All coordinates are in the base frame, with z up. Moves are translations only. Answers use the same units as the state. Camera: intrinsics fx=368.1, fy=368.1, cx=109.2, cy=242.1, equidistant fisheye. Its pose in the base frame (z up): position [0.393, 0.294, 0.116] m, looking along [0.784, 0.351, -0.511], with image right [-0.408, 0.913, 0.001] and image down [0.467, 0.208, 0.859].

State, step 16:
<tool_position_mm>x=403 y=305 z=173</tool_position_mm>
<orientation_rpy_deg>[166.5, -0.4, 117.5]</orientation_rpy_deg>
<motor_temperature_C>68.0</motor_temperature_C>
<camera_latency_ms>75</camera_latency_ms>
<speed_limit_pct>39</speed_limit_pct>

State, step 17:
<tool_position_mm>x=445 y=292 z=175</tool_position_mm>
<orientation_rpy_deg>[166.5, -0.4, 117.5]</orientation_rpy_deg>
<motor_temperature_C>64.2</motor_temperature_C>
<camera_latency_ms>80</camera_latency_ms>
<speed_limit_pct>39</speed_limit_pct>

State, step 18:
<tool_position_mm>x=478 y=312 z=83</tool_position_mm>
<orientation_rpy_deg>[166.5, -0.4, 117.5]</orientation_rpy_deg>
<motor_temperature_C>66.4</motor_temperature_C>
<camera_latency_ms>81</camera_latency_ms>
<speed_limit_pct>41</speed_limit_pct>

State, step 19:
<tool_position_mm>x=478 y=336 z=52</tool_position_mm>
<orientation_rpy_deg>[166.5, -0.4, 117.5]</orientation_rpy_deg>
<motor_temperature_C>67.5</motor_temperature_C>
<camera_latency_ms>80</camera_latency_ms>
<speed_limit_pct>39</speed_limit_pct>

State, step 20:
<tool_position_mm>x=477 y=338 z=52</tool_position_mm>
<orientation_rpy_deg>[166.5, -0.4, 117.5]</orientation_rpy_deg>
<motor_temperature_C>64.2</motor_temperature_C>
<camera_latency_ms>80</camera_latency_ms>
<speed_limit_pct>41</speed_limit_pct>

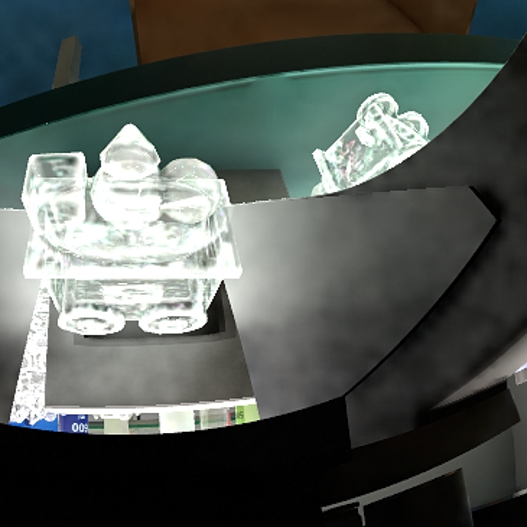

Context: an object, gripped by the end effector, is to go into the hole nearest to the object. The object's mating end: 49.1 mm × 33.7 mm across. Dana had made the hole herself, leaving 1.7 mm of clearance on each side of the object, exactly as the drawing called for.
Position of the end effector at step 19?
x=478 y=336 z=52

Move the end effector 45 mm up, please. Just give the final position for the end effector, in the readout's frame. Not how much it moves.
x=477 y=338 z=97
